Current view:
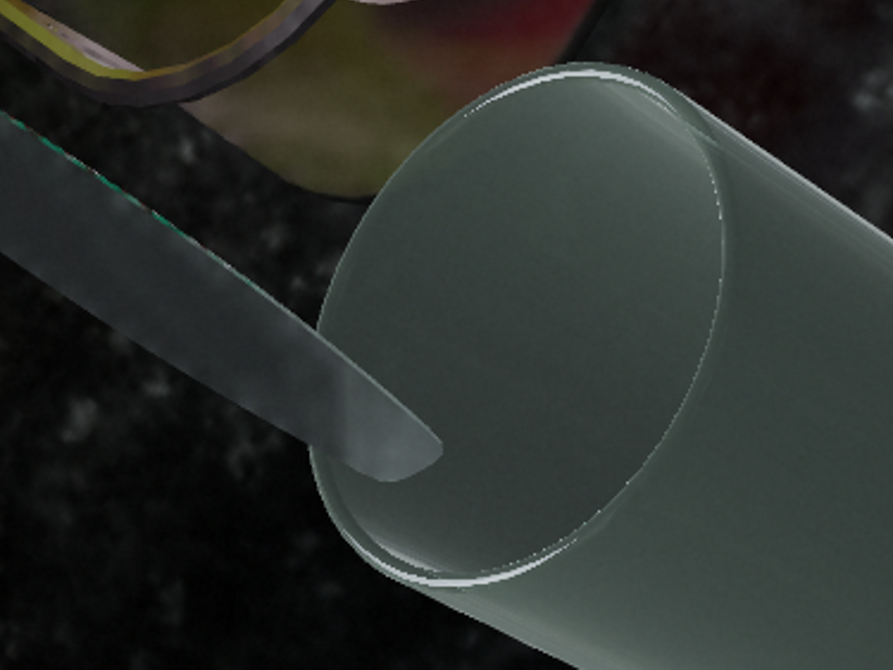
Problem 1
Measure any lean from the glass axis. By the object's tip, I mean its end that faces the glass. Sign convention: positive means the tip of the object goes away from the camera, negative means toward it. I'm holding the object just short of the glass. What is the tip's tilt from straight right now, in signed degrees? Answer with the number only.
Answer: 9
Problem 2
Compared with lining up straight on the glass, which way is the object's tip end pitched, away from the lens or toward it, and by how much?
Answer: Away from the lens, 9°
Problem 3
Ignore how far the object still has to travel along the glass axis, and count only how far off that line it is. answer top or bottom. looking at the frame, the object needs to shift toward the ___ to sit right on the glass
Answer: top
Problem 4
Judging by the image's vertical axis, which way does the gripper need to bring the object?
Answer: Up
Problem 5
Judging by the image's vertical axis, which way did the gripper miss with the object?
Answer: Down
